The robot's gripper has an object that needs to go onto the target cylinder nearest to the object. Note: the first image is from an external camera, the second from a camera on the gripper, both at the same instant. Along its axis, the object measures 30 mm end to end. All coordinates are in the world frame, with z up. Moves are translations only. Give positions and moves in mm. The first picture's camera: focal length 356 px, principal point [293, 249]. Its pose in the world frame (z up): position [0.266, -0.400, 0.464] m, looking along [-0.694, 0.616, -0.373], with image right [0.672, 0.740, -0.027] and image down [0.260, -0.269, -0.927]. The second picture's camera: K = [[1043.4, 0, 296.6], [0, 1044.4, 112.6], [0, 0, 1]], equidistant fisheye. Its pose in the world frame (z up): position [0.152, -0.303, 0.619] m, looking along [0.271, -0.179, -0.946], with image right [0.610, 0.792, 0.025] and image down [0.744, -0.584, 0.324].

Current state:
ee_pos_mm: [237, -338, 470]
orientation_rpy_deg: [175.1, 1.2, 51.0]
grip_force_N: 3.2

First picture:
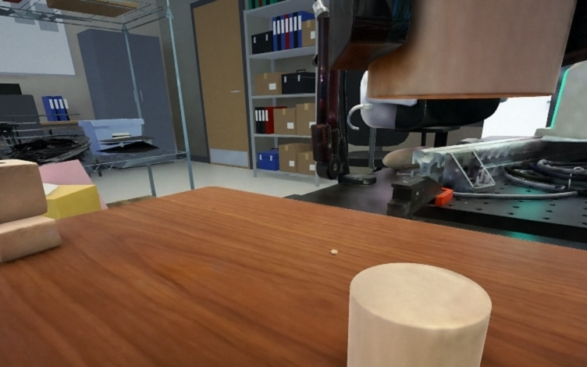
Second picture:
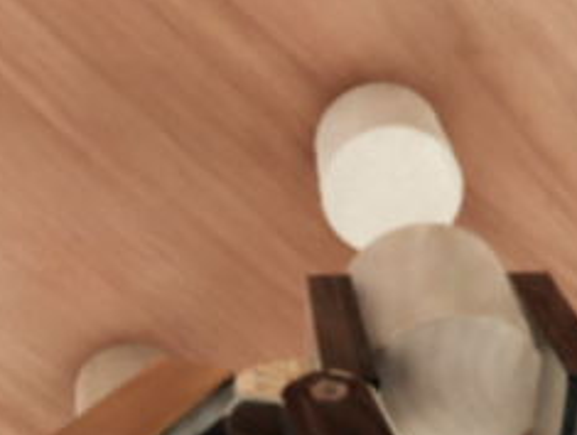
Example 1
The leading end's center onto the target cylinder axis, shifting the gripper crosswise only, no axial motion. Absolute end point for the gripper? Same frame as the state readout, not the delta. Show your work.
Now at [237, -338, 470]
Move by [-3, 1, 0]
x: 237 - 3 = 234
y: -338 + 1 = -337
z: 470 + 0 = 470
So: [234, -337, 470]
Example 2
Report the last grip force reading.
3.2 N
